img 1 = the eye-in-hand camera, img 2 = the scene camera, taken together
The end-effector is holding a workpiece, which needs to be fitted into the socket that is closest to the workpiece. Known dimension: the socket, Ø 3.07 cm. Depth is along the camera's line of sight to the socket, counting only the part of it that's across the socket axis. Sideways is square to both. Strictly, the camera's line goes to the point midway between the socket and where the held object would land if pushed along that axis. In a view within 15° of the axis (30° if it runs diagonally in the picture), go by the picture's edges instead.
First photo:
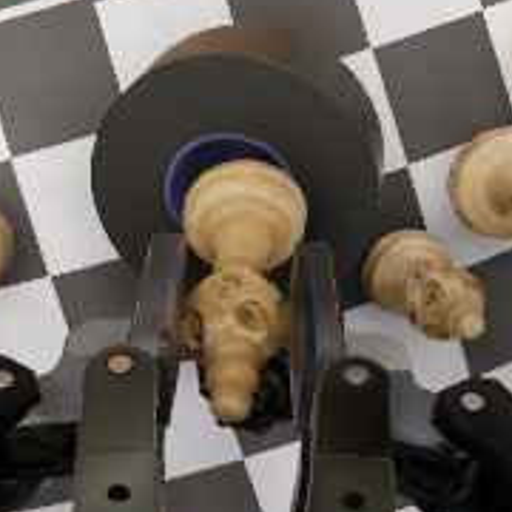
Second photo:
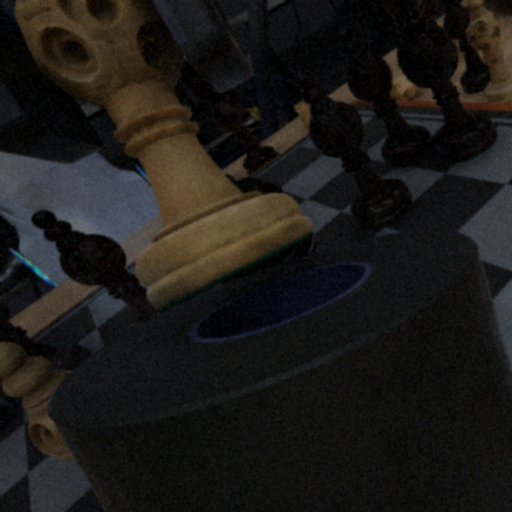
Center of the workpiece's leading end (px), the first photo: (245, 208)
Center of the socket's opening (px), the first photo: (230, 194)
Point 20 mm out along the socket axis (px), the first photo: (212, 231)
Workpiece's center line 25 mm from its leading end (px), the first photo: (241, 271)
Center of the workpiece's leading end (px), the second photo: (242, 271)
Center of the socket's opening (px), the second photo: (285, 296)
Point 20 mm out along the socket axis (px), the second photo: (242, 192)
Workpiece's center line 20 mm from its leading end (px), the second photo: (179, 168)
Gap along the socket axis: 7.0 mm
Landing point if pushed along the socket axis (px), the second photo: (257, 306)
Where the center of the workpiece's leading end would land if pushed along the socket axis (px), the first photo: (250, 195)
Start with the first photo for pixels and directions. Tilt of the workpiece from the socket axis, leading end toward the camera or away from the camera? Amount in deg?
Toward, 4°
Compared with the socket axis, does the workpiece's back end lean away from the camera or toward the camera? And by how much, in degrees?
Away, 4°
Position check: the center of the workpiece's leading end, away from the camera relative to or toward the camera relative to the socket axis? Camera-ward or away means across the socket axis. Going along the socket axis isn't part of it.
Toward
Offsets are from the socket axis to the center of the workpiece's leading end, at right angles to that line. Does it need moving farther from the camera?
Yes.
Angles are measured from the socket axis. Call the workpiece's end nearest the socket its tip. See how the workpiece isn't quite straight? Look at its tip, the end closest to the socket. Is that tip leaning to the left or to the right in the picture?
Left
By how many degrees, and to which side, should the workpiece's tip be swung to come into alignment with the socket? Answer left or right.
11 degrees, right
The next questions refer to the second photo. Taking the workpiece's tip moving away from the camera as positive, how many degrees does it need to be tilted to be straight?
9°
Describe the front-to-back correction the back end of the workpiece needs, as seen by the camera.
Leaning toward the camera
